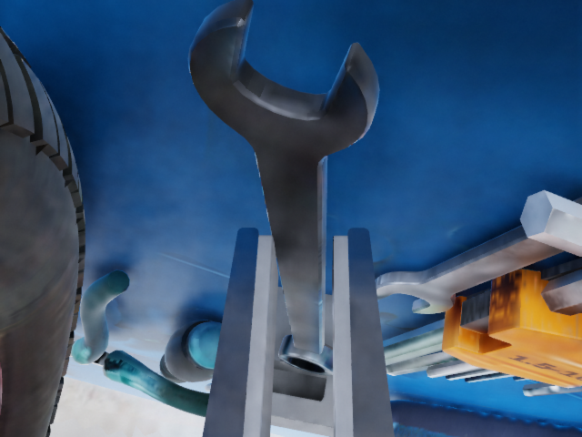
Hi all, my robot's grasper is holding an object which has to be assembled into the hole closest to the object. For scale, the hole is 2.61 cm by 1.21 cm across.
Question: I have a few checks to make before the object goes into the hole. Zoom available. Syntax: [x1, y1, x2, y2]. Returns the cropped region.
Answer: [190, 260, 360, 430]
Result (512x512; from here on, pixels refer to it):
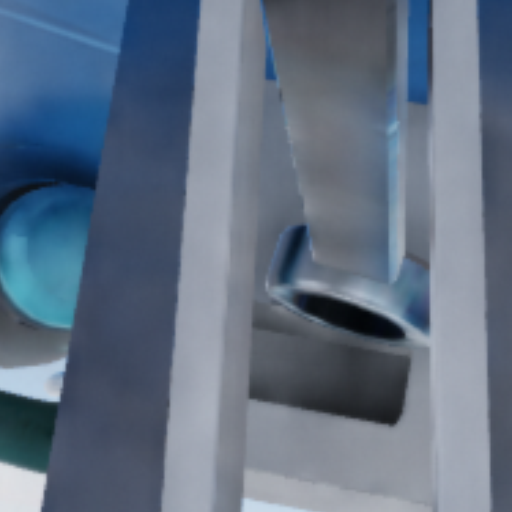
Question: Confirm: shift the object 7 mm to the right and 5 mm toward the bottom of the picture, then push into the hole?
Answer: Not yet. That move goes the wrong way. Turn the object 6° anticlockwise, as seen from its tail end. Move the object 7 mm to the left and 5 mm toward the bottom of the picture. Then slide it straight in.
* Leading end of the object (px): (361, 308)
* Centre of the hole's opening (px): (306, 359)
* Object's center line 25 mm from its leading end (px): (355, 256)
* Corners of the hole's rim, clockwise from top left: (216, 294), (416, 329), (400, 427), (196, 388)
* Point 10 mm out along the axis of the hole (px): (300, 342)
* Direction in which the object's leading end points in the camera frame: [0.06, 0.46, 0.89]
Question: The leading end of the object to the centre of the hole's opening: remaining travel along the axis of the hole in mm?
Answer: Can't tell exactly from nearly end-on: roughly 0 to 18 mm. A side view would settle it.
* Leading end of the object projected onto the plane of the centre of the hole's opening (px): (363, 317)
